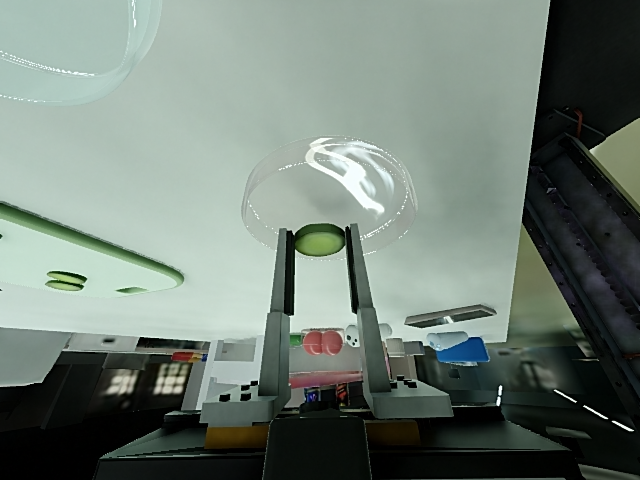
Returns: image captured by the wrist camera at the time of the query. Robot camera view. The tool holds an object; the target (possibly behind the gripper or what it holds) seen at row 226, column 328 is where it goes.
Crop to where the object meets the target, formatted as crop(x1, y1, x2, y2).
crop(150, 40, 530, 420)
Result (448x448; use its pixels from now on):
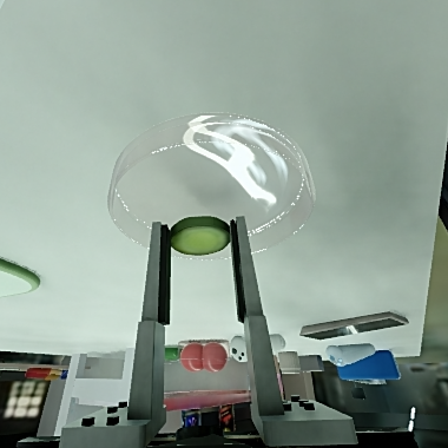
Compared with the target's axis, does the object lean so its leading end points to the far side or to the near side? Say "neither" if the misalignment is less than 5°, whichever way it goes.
neither
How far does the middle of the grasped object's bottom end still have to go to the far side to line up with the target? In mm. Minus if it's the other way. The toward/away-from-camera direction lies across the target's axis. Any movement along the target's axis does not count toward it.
-0.8
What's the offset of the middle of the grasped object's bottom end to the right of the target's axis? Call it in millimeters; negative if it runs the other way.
-5.6
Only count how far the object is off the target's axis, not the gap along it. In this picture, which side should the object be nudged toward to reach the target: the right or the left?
It should be nudged toward the right.
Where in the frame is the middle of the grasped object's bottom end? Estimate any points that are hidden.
(200, 233)
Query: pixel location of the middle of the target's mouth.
(210, 219)
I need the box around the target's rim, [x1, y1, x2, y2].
[111, 144, 311, 258]
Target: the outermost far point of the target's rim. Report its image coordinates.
(209, 259)
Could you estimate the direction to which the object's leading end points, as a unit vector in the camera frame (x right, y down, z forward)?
[-0.03, -0.85, 0.52]
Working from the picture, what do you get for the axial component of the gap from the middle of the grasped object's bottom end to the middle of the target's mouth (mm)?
7.6 mm
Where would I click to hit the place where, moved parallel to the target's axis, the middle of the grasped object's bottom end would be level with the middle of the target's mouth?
(200, 220)
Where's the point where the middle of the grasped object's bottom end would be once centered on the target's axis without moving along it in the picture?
(210, 232)
